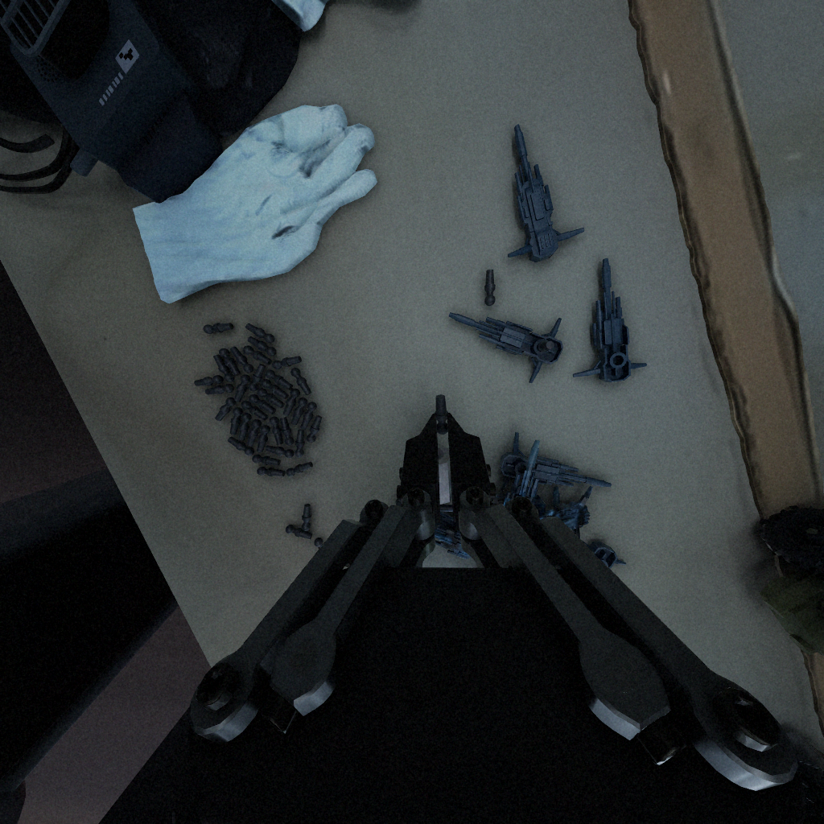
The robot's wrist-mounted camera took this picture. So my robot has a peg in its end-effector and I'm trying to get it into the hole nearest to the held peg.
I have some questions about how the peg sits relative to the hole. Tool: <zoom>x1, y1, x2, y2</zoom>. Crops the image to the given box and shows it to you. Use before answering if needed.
<zoom>400, 370, 530, 500</zoom>
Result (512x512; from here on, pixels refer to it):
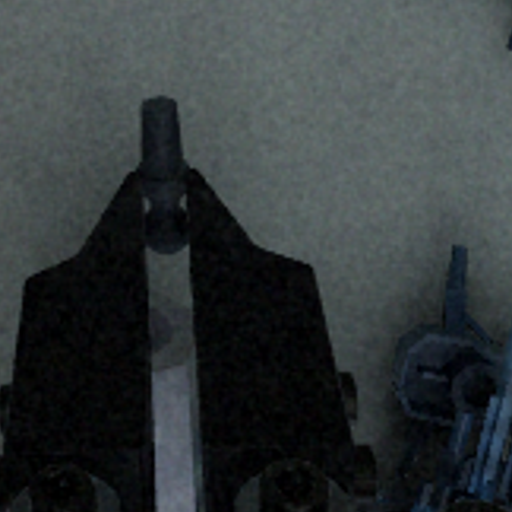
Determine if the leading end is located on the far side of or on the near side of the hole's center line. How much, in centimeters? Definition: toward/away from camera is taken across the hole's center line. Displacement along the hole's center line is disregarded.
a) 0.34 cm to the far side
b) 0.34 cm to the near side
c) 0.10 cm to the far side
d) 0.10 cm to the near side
b
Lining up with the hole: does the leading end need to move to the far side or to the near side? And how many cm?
Far side, 0.34 cm
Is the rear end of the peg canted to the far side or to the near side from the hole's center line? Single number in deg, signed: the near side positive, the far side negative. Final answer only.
-1
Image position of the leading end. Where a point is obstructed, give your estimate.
[167, 250]
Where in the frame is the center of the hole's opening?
[130, 331]
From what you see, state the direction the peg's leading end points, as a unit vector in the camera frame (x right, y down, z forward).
[0.11, 0.87, 0.49]
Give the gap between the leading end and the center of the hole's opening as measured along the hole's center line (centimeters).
1.68 cm
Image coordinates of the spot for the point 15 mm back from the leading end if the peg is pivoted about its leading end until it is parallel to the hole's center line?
[162, 159]
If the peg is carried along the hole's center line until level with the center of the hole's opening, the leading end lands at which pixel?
[173, 343]
